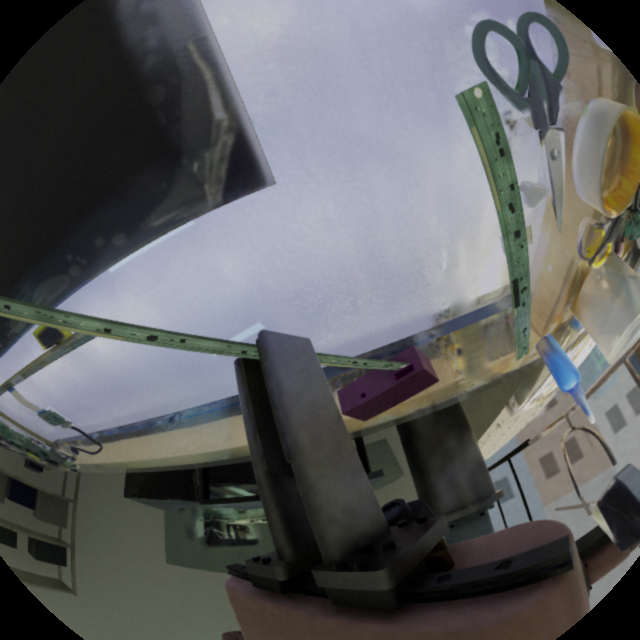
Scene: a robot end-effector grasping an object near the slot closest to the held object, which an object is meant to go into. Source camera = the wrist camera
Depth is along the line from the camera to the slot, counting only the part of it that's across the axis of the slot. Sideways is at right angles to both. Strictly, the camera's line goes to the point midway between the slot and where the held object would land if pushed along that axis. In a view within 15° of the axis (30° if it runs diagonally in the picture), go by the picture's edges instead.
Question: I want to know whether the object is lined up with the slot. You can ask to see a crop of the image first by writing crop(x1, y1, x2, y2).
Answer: crop(350, 300, 450, 400)
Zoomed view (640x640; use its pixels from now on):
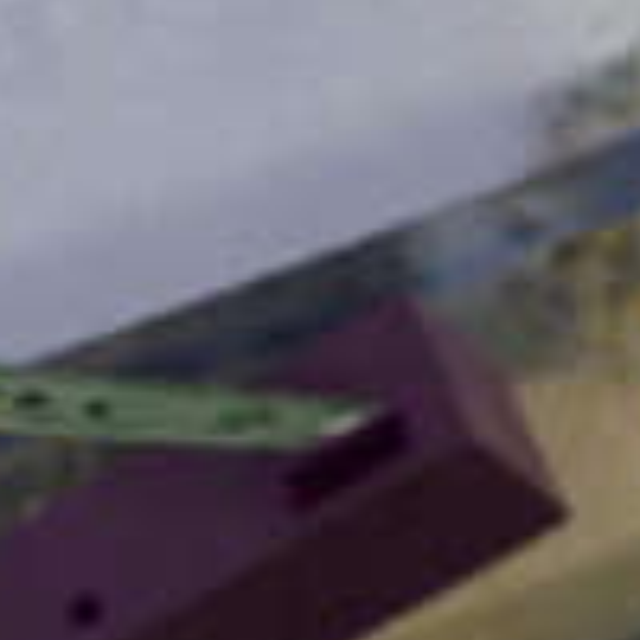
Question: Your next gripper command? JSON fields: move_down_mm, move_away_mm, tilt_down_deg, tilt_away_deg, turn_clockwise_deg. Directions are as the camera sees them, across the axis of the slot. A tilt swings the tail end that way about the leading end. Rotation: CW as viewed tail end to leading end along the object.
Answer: {"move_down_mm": 3.2, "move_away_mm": -1.7, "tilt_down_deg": -14, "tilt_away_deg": 8, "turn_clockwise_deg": -11}
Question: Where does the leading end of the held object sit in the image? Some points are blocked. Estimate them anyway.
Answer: (342, 426)
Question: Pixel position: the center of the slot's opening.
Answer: (345, 462)
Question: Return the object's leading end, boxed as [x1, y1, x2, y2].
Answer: [299, 403, 386, 449]
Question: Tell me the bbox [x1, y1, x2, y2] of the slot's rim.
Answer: [279, 406, 413, 517]
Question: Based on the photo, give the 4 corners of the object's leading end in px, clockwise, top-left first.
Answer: (299, 441), (384, 403), (386, 411), (301, 449)
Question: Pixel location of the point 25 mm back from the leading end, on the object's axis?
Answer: (233, 418)
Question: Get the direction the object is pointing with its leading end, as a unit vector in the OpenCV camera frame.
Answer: [0.71, 0.17, 0.68]
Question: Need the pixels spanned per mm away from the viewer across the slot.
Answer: 7.0
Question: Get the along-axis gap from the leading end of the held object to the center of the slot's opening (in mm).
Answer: 2.5
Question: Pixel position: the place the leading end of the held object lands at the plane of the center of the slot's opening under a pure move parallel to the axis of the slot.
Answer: (351, 433)
